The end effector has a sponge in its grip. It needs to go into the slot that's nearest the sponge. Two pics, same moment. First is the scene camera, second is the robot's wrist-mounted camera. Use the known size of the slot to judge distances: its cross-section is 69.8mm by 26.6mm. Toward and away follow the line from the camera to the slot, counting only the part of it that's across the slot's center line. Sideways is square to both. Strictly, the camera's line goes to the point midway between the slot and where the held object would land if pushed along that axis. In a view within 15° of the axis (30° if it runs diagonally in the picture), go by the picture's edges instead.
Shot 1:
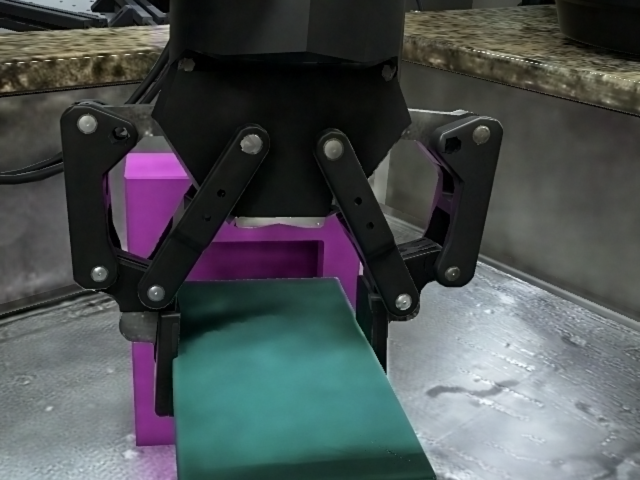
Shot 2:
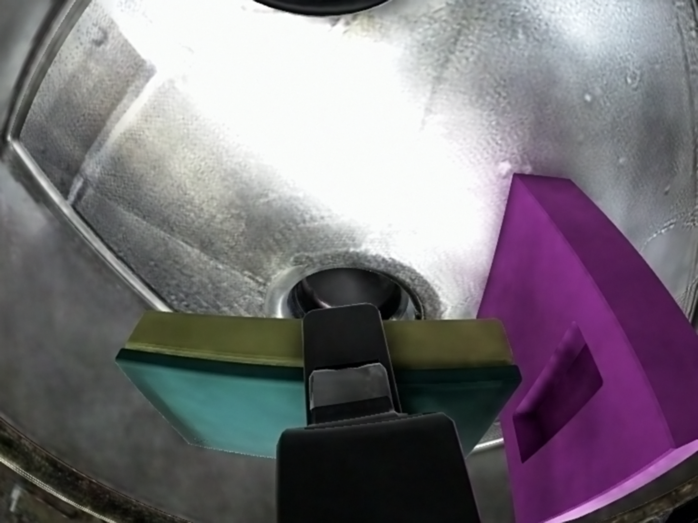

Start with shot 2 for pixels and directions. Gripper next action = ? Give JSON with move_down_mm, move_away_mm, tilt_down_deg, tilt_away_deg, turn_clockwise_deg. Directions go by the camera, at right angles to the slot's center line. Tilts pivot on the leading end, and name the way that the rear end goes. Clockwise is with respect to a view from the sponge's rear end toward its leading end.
{"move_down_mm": 4.0, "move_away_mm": -3.4, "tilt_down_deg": -1, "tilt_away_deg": 0, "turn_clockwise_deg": 0}
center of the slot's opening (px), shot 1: (246, 268)
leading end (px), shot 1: (255, 305)
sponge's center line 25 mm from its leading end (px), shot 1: (262, 335)
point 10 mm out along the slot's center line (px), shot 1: (248, 278)
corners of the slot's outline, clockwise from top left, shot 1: (165, 242), (325, 239), (321, 292), (166, 298)
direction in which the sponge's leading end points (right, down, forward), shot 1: [-0.19, -0.38, 0.90]
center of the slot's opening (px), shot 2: (547, 404)
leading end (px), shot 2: (484, 400)
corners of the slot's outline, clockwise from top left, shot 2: (574, 317), (604, 383), (521, 465), (511, 415)
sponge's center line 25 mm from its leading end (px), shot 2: (419, 404)
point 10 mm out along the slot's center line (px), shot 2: (525, 407)
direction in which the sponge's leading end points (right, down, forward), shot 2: [1.00, 0.00, -0.07]
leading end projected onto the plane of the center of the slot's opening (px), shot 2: (543, 394)
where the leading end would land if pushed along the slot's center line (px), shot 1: (248, 278)
